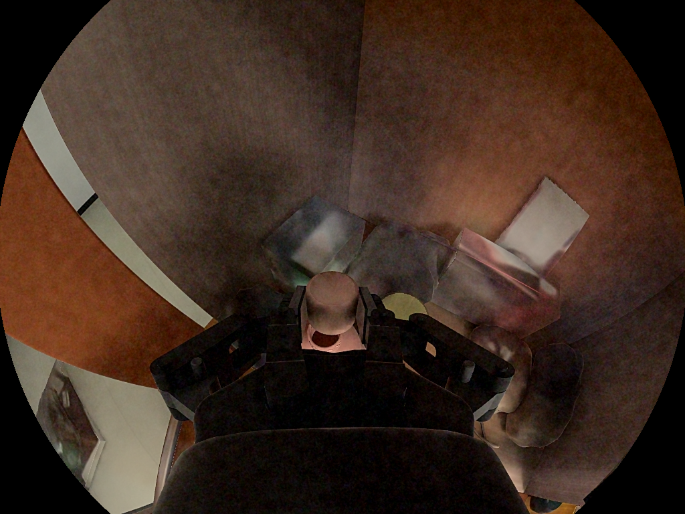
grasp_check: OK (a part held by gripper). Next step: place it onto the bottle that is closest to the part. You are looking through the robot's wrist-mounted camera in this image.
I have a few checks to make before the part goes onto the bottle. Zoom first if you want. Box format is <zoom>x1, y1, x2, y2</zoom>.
<zoom>280, 260, 390, 370</zoom>
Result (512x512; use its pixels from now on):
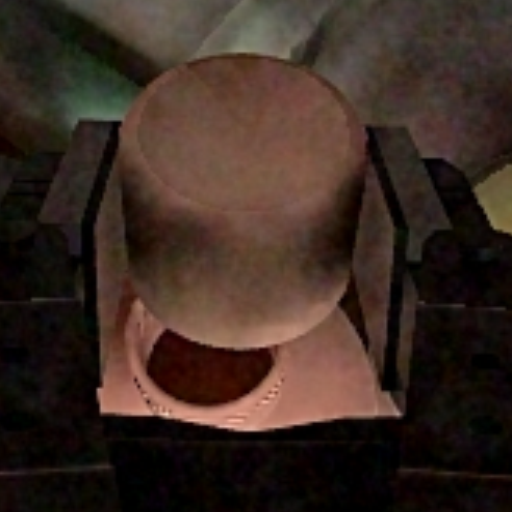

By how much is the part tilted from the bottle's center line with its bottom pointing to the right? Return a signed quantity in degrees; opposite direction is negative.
-2

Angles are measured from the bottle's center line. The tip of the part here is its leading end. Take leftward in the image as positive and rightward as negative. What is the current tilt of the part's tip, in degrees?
2°

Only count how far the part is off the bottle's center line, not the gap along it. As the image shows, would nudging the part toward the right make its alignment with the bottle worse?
Yes

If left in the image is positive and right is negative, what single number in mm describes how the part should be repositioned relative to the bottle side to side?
+5.6 mm

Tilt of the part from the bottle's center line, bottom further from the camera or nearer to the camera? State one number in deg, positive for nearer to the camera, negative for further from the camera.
17

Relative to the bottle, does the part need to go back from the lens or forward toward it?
Forward toward the lens, 2.6 mm.

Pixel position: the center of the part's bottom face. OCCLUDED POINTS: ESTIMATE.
[238, 254]

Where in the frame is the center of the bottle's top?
[207, 337]

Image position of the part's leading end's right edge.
[351, 251]

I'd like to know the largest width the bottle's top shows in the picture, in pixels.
166 px

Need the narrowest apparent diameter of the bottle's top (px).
156 px

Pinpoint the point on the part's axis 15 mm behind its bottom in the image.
[241, 191]

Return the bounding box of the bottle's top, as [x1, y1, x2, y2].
[125, 260, 290, 416]

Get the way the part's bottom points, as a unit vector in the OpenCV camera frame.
[-0.06, 0.77, 0.64]

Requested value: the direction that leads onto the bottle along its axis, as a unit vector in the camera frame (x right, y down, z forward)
[-0.05, 0.55, 0.83]

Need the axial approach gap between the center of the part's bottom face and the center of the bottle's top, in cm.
3.73 cm

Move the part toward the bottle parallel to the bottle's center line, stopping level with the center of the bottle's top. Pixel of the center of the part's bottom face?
[238, 322]

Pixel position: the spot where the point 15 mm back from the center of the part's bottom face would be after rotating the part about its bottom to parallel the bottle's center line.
[239, 218]
